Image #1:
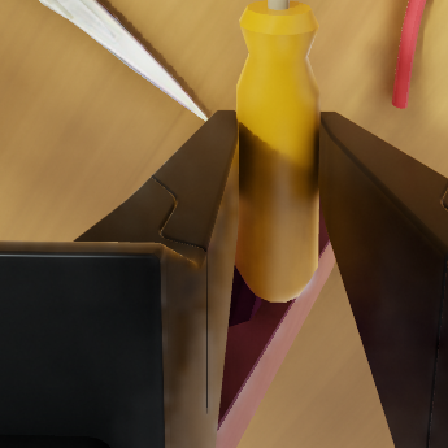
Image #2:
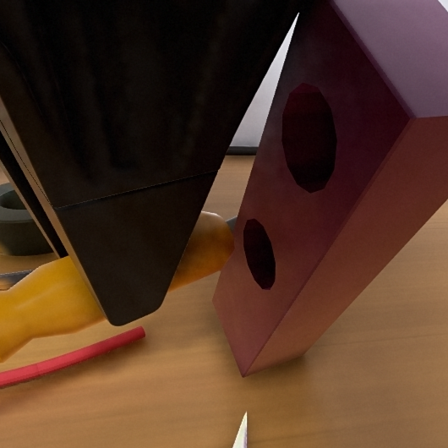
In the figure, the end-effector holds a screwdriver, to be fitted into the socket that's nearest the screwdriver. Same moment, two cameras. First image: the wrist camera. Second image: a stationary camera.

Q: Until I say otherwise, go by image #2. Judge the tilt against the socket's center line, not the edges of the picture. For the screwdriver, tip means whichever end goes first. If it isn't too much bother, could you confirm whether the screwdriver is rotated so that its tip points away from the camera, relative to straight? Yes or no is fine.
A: Yes
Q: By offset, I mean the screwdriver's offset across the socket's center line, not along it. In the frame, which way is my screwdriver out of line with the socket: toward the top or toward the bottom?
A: top
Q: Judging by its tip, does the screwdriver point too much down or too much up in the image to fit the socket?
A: up
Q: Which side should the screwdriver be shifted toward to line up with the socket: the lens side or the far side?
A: the lens side
